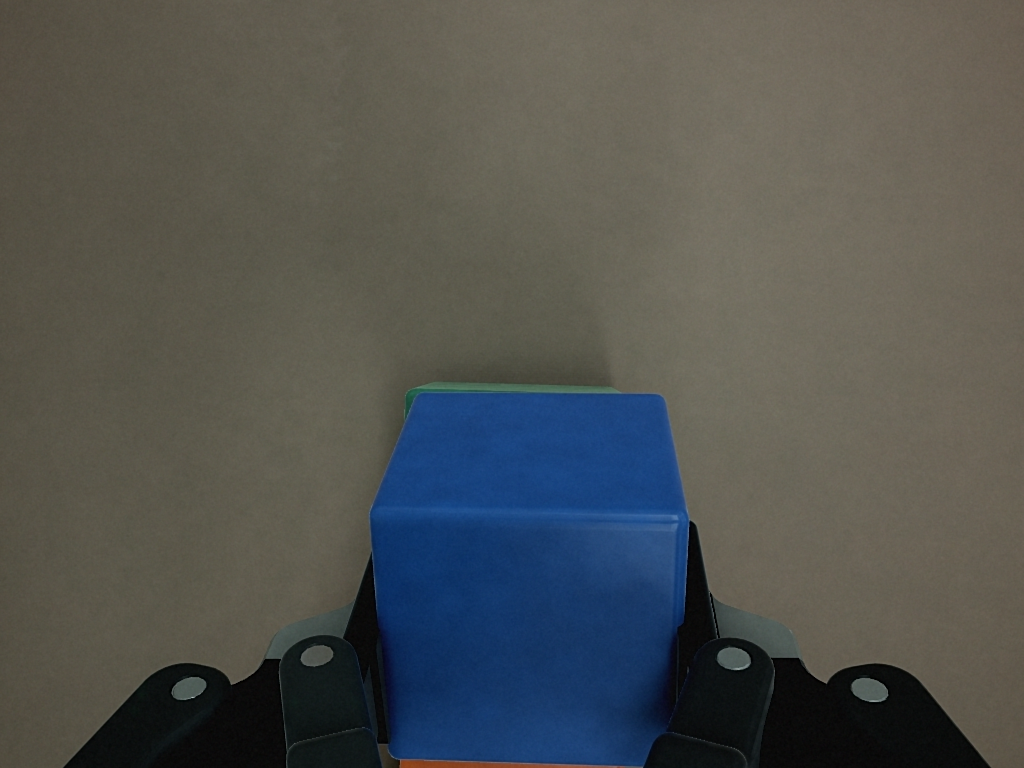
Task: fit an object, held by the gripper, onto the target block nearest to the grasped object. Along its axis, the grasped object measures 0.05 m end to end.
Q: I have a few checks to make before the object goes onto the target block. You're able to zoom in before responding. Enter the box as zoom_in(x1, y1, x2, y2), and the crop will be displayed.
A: zoom_in(300, 190, 800, 690)
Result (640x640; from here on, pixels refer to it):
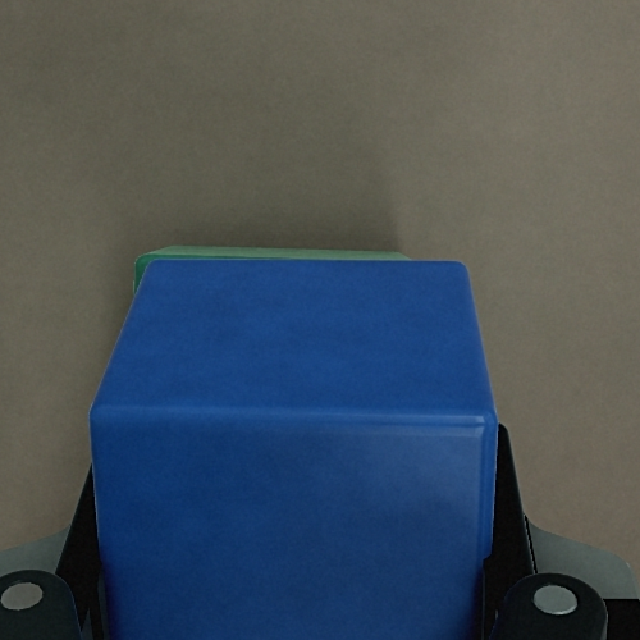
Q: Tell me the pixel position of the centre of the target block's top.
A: [275, 404]
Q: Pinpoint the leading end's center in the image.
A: [307, 397]
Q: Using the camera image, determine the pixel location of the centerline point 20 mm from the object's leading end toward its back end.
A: [302, 462]
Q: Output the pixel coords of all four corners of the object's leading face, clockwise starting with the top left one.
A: [147, 254], [467, 257], [456, 530], [163, 524]
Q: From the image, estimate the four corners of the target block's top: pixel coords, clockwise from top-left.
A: [133, 255], [425, 263], [417, 553], [126, 544]
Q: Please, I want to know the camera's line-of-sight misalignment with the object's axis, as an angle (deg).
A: 28
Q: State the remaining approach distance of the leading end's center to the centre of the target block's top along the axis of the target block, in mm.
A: Can't tell exactly from nearly end-on: about 0 to 23 mm. A side view would settle it.
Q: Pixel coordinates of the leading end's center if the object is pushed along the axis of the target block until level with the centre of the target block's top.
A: [307, 388]
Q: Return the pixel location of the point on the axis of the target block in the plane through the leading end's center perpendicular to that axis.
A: [273, 414]
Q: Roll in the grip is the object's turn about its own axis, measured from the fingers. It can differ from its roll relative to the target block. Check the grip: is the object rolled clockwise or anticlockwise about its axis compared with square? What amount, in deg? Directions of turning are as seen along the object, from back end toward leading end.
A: 1° clockwise
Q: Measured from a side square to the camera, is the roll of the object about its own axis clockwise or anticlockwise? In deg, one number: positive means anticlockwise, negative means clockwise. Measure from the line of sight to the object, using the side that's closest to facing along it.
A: 4
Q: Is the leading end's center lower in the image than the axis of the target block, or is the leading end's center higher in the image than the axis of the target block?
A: higher
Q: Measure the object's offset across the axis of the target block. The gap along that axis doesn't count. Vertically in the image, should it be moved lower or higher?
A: Lower
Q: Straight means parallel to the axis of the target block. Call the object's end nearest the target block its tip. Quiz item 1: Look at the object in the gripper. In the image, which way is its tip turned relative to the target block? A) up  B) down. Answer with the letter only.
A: A
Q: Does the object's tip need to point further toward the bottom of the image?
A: Yes
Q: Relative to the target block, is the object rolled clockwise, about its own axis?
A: no
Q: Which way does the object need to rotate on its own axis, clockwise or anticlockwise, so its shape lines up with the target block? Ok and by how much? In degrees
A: 2° clockwise
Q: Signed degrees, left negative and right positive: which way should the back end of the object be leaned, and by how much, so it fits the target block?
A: +2°
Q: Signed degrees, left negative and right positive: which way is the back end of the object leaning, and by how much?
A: -2°
